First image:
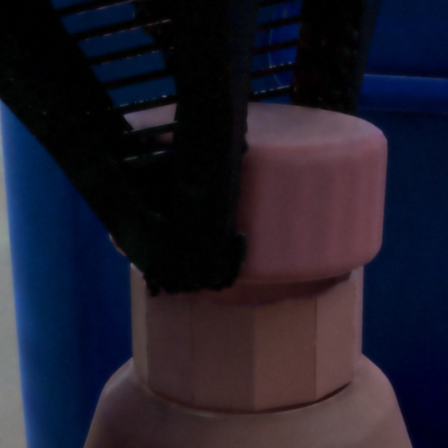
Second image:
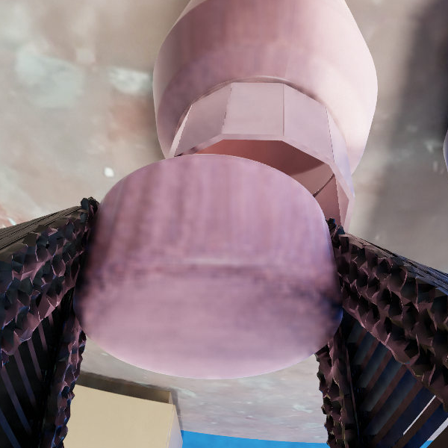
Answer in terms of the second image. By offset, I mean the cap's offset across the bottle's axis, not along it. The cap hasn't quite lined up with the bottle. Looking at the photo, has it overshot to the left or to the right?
It has overshot to the left.
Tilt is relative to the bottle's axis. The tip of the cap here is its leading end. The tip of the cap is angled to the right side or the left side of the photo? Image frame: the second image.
It is angled to the left side.
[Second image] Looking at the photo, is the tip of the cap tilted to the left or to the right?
To the left.
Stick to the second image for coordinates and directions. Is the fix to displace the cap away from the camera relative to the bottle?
No
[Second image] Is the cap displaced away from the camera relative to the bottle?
Yes
